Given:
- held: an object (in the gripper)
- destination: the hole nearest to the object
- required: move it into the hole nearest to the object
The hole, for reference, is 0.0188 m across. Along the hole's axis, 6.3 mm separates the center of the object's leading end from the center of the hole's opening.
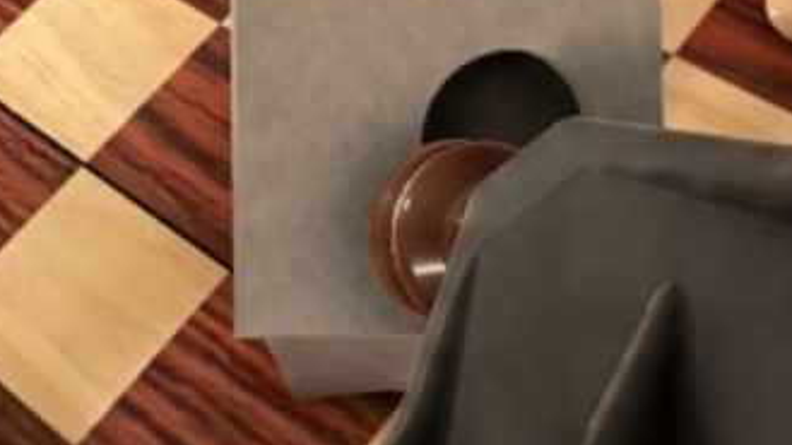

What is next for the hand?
Tilt the object's tail end 21 deg left and 3 deg down in the image, pivoting on its leading end. Move the object 0.7 cm right and 0.8 cm up in the image. Then slide it straight in.
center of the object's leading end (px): (451, 231)
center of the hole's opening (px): (515, 144)
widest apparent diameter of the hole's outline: 191 px
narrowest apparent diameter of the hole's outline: 187 px
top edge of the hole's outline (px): (514, 49)
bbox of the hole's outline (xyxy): [421, 49, 610, 239]
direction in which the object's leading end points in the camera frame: [-0.33, 0.12, 0.93]
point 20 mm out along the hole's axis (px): (544, 163)
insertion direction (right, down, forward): [0.02, 0.08, 1.00]
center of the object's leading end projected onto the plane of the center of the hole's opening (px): (446, 222)
